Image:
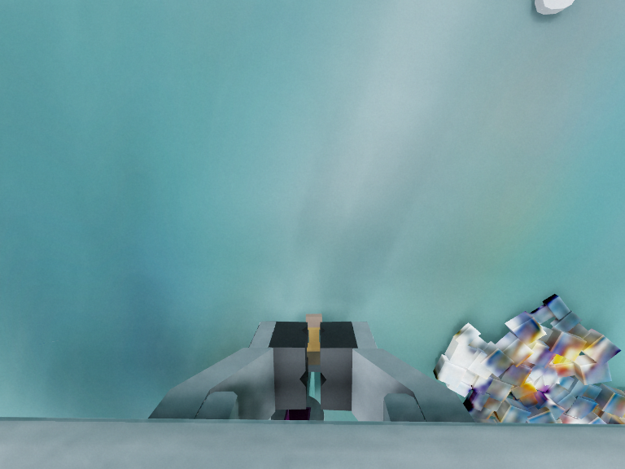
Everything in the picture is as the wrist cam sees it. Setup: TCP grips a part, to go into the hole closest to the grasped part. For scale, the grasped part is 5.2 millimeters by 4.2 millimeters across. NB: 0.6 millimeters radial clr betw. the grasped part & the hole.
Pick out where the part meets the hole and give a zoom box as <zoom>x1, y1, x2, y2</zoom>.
<zoom>220, 280, 390, 450</zoom>
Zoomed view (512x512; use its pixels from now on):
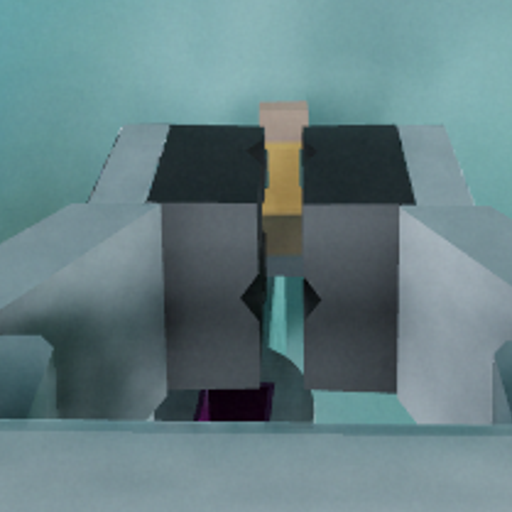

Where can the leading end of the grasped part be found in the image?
[285, 262]

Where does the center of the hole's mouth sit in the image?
[234, 407]

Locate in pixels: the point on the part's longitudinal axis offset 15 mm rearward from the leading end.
[283, 129]

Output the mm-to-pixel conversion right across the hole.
10.0

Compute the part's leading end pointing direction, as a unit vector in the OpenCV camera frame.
[0.01, 0.99, 0.17]

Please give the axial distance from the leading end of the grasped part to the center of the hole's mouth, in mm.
11 mm

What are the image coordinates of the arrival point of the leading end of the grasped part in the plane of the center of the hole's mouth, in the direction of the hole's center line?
[286, 352]

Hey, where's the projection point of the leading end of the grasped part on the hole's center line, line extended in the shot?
[230, 312]

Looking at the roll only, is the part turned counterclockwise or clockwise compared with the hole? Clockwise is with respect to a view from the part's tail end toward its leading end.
counterclockwise

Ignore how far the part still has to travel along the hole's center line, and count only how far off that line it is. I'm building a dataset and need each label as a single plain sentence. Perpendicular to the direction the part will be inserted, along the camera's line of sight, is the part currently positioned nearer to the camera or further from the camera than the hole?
It is positioned further from the camera.

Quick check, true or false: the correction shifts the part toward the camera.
True

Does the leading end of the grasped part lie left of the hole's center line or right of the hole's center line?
right

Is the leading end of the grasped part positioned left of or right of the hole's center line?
right

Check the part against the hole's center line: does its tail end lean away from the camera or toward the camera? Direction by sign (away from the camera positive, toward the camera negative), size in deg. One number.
5
